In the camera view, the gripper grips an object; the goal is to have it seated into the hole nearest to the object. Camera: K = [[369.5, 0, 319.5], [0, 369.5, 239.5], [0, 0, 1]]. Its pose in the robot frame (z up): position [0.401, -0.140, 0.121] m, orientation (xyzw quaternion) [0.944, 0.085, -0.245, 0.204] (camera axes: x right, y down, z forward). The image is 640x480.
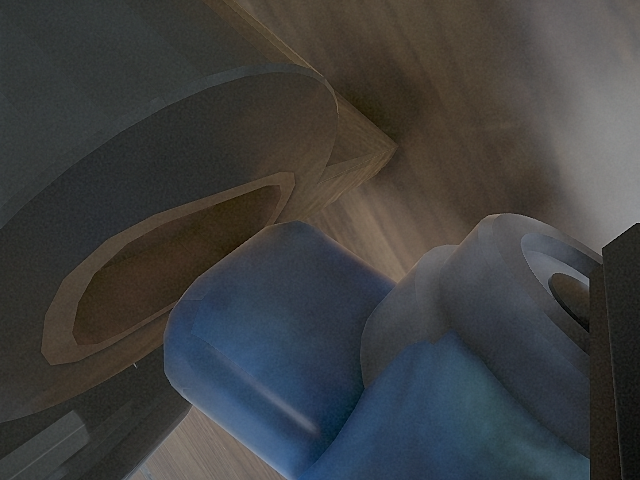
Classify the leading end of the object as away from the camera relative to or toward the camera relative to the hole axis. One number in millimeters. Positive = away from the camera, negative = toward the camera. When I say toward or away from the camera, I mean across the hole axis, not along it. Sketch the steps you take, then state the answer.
Leading end at (219, 273), hole at (195, 258)
Gap along the axis ≈ 3.7 mm
Pushed straight in, it lands at (204, 258)
Its miss has a component of 5.7 px away from the camera
Scale that way ≈ 2.04 px/mm
Offset = 5.7 / 2.04 = 2.8 mm
Answer: +2.8
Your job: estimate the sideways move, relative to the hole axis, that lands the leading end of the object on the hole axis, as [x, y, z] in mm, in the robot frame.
[0.8, 1.3, 2.5]
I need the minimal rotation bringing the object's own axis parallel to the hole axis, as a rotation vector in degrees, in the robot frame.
[-4, -6, -6]
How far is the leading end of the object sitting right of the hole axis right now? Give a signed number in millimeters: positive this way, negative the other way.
+1.0
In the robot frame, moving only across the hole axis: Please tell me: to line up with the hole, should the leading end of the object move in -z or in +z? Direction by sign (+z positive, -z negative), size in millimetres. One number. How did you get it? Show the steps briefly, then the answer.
Move right ≈ -1.0 mm, along [0.32, 0.53, -0.78]
Move away from the camera ≈ -2.8 mm, along [-0.40, -0.67, -0.62]
z: -1.0 × -0.78 + -2.8 × -0.62 = 2.5 mm
Answer: +2.5
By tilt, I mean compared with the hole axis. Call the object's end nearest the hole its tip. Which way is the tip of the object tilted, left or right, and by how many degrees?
Left, 9 degrees
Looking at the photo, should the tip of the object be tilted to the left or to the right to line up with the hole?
To the right.
